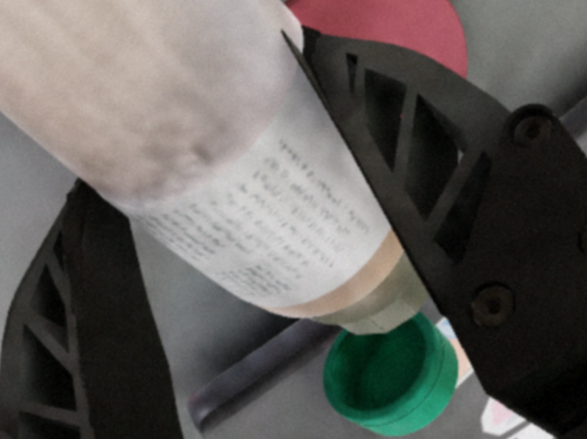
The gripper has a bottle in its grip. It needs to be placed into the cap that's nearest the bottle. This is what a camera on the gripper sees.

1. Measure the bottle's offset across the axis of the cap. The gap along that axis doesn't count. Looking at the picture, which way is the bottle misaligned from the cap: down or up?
Up

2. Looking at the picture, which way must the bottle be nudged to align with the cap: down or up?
Down

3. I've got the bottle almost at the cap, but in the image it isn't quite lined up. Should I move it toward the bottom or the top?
bottom

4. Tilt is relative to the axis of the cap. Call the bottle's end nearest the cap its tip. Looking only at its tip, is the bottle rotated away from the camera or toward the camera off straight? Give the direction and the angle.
Away from the camera, 7°

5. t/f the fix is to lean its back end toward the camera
false

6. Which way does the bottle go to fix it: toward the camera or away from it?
Away from the camera, 10.9 mm.
